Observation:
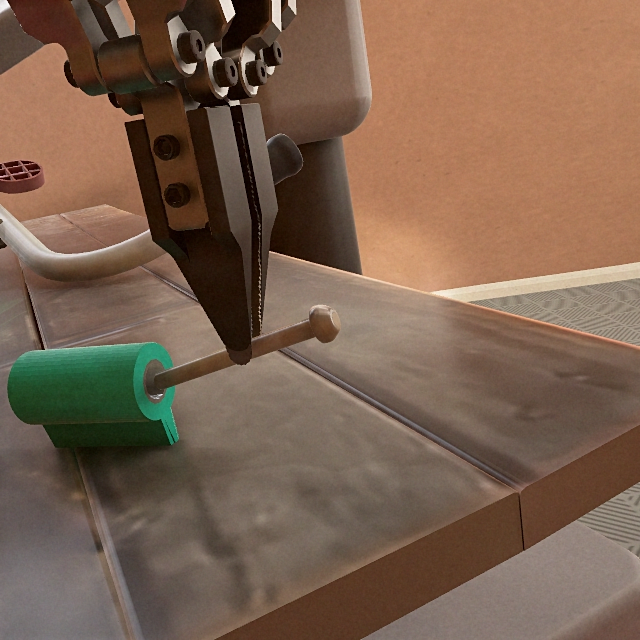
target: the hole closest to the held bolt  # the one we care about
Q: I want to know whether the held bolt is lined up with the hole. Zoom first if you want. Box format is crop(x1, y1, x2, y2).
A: crop(120, 330, 280, 490)
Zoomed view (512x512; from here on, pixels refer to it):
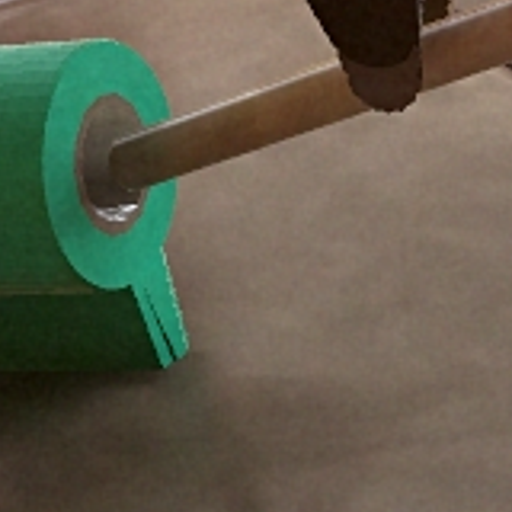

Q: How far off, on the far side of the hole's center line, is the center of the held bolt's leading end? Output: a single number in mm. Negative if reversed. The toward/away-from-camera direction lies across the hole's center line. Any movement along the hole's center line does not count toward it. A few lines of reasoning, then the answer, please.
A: Leading end at [125, 164], hole at [113, 164]
Gap along the axis ≈ 1.3 mm
Pushed straight in, it lands at [112, 165]
Its miss has a component of 1.7 px to the near side
Scale that way ≈ 6.43 px/mm
Offset = 1.7 / 6.43 = 0.3 mm
So: -0.3

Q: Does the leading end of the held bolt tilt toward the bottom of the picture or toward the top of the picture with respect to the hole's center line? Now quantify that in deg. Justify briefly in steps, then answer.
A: Leading end at [125, 164]
30 mm back along its center line: [419, 60]
If it were straight, that would be at [453, 147]
The difference has a component of 87.6 px toward the top of the picture
At about 12.58 px/mm, that's 87.6 / 12.58 = 7.0 mm
Its tail end leans asin(7.0 / 30) = 13° that way, so its leading end points toward the bottom of the picture
So: 13° down

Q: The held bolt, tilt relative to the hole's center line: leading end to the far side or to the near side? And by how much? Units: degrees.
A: 7° to the far side
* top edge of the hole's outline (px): [112, 105]
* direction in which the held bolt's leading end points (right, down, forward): [-0.87, 0.31, 0.38]
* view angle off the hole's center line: 58°
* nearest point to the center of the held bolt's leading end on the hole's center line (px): [126, 163]
